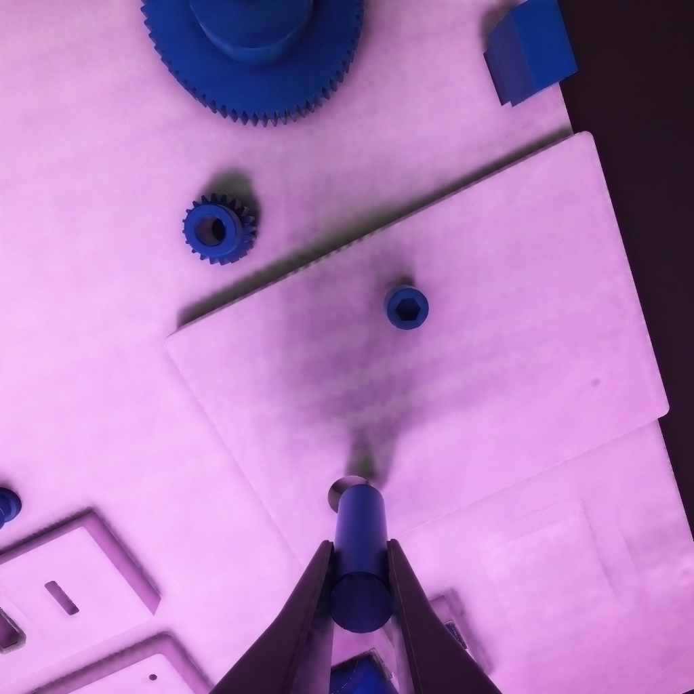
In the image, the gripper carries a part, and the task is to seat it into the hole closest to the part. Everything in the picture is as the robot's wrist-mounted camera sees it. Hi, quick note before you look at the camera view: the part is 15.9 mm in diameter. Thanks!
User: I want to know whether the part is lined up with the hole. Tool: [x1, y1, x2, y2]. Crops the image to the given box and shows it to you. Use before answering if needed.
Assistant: [200, 380, 470, 650]
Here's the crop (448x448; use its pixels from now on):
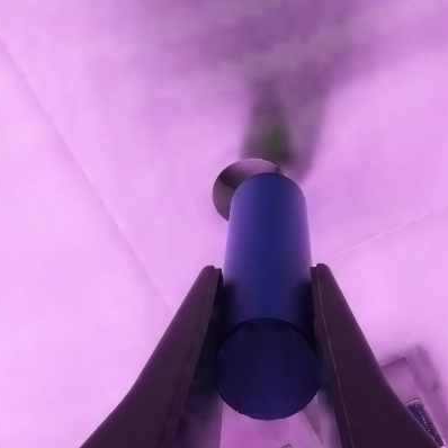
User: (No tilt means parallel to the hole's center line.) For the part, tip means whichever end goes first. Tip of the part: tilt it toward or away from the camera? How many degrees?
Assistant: Toward, 10°
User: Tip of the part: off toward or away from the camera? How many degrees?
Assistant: Away, 10°
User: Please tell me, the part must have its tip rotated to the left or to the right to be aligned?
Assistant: To the left.
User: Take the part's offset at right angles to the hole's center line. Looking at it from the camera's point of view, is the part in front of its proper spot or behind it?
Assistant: front
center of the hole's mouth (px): (251, 193)
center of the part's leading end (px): (268, 207)
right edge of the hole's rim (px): (289, 187)
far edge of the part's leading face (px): (273, 243)
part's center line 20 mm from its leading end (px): (268, 259)
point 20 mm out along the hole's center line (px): (259, 253)
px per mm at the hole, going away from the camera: 3.9
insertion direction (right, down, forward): [-0.07, -0.26, 0.96]
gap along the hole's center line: 9.3 mm
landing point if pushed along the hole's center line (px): (264, 182)
